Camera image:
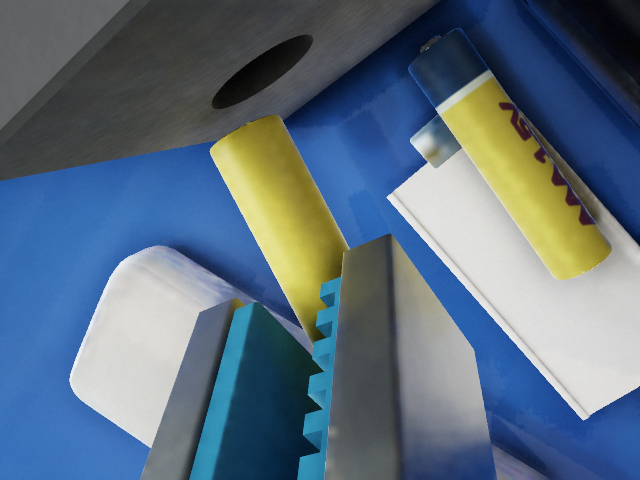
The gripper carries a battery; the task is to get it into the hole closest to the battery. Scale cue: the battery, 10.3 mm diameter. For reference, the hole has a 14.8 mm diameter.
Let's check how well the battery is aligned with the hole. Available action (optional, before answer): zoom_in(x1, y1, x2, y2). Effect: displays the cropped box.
zoom_in(0, 0, 350, 350)
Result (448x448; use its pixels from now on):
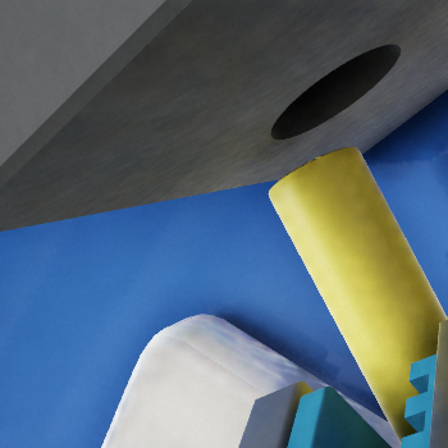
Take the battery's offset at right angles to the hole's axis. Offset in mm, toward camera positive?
-4 mm
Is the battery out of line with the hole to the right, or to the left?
left
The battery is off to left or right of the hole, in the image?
Left
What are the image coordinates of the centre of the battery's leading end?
(312, 169)
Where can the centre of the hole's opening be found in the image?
(336, 94)
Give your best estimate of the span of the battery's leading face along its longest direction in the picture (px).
102 px
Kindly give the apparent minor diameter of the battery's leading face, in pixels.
20 px
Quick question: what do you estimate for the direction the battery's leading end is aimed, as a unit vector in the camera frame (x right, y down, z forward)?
[-0.47, -0.88, -0.04]
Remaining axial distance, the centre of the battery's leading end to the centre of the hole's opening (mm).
4 mm
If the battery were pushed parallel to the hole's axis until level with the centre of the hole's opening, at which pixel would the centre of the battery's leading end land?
(289, 136)
